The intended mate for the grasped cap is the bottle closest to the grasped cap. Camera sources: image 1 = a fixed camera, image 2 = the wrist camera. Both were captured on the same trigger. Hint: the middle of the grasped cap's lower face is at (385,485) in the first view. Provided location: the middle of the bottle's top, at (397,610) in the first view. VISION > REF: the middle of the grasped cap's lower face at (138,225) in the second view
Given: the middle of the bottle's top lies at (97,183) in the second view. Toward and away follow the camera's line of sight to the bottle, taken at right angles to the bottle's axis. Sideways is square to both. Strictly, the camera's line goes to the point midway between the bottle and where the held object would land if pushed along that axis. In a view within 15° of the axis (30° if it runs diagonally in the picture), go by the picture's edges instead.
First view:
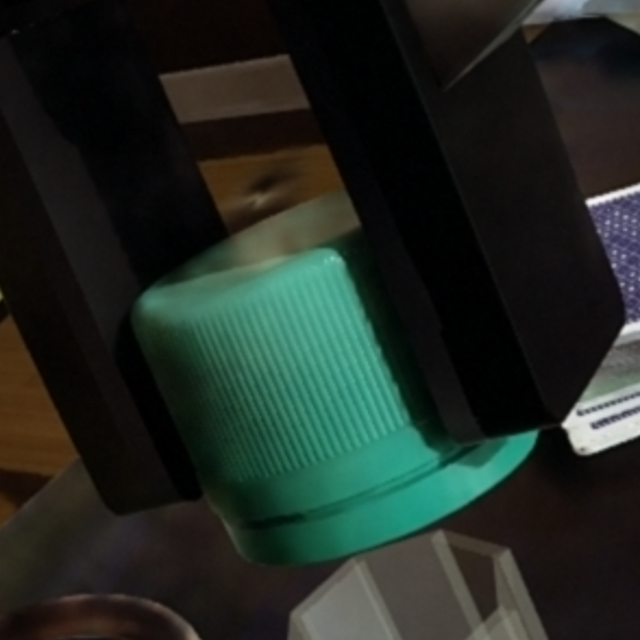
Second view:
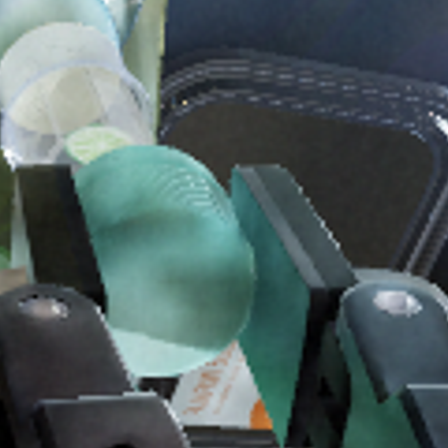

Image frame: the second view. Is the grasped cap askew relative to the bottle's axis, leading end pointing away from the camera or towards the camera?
Away
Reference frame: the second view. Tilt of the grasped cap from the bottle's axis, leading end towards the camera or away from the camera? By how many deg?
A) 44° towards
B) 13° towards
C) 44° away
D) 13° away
D
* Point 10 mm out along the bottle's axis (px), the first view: (352,515)
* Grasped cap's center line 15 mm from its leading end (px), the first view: (308,311)
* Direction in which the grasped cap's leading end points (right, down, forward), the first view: [0.42, 0.87, 0.26]
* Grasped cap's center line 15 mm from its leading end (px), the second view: (156,275)
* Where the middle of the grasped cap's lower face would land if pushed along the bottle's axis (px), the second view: (119,177)
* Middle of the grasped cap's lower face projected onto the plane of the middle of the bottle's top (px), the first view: (437,599)
